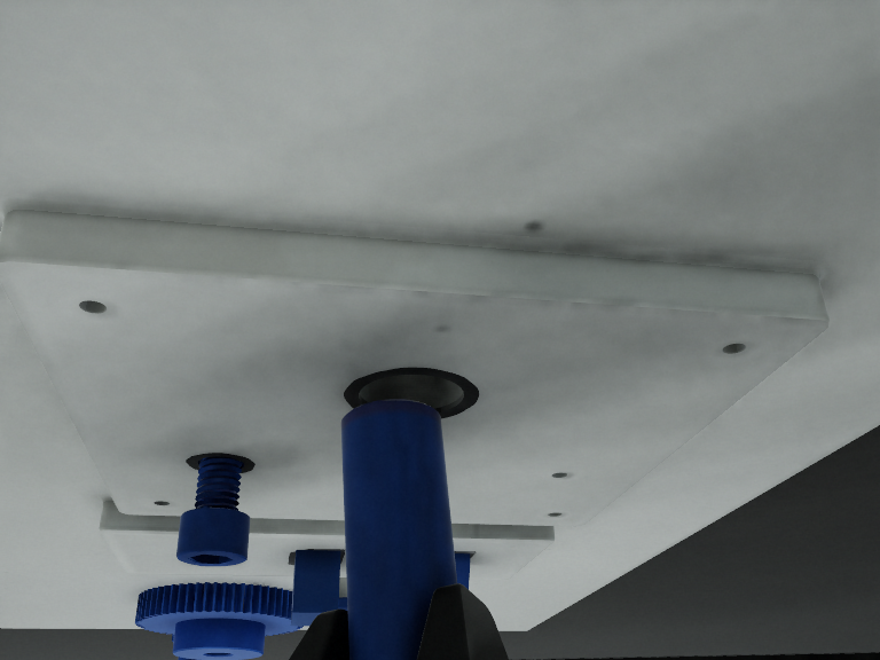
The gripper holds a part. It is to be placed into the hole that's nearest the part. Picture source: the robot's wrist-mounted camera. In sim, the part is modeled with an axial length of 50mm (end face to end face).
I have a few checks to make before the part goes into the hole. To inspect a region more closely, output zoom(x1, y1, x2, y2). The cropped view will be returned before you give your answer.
zoom(180, 230, 610, 660)
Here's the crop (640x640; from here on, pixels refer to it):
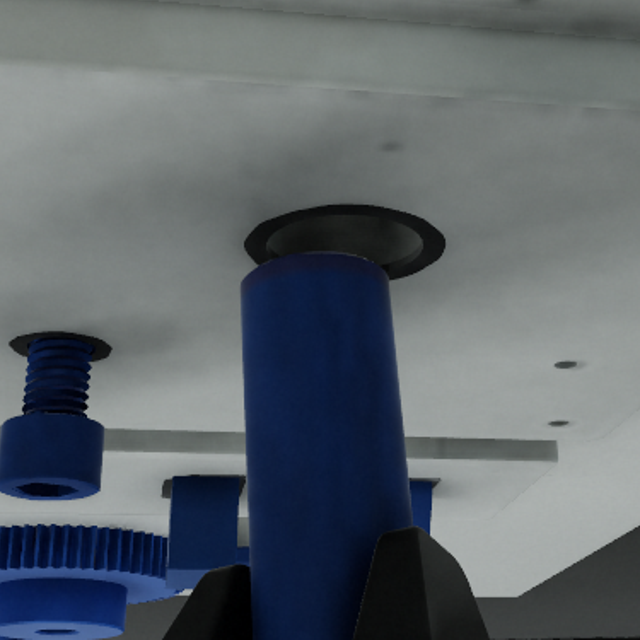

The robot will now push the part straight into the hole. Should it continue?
No. Swing the part's tail end 3° to the left and 3° further from the camera, pivoting on its leading end. Shift the part 3 mm to the right. Then slide it straight in.

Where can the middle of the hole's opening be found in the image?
(344, 247)

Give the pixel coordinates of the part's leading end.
(314, 281)

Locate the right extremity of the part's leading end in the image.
(388, 277)

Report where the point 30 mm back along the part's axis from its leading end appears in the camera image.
(331, 566)

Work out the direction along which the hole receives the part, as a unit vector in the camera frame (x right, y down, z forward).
[-0.02, -0.89, 0.46]

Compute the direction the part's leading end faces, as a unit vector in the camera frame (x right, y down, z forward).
[-0.08, -0.86, 0.51]

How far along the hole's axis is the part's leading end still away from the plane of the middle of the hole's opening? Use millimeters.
4 mm

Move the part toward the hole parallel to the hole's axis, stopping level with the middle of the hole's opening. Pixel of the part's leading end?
(314, 247)
